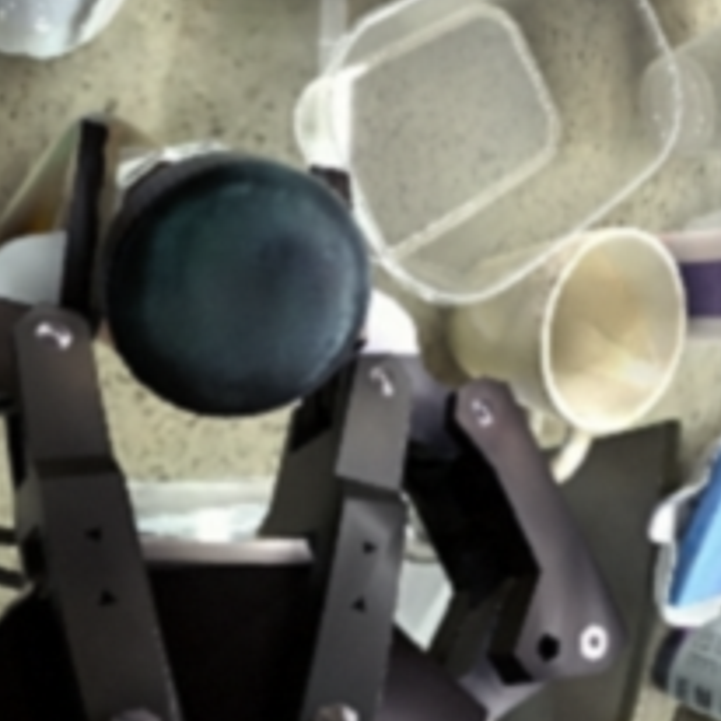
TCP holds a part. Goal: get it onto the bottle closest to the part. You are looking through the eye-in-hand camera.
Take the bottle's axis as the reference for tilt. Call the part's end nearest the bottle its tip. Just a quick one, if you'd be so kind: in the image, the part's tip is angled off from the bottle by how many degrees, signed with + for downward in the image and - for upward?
-13°

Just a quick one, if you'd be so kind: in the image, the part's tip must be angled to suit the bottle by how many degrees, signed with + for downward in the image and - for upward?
+13°

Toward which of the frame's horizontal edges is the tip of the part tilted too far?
Toward the top edge

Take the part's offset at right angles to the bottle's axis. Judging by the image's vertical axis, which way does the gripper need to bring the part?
Up
